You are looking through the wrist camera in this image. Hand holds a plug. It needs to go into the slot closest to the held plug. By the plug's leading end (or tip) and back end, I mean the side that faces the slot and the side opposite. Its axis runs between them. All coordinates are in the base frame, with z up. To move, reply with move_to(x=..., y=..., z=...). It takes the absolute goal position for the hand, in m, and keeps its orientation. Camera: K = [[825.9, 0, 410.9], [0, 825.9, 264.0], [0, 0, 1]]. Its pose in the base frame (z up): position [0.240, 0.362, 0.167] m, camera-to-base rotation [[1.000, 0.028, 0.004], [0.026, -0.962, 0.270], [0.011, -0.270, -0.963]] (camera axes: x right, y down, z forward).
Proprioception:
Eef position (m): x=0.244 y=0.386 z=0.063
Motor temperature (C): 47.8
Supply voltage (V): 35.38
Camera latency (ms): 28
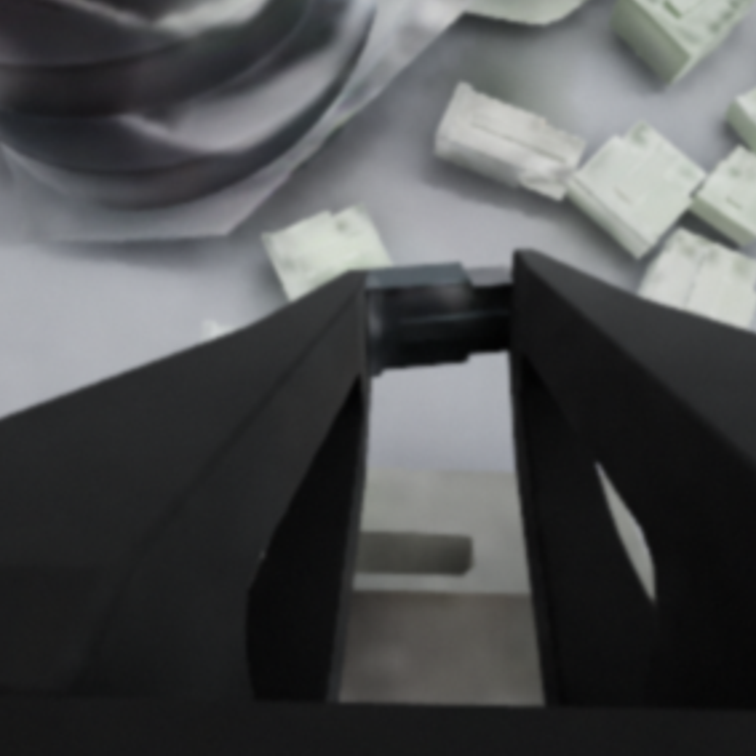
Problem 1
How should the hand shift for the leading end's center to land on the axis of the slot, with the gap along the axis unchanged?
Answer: move_to(x=0.239, y=0.386, z=0.063)
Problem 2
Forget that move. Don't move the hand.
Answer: move_to(x=0.244, y=0.386, z=0.063)
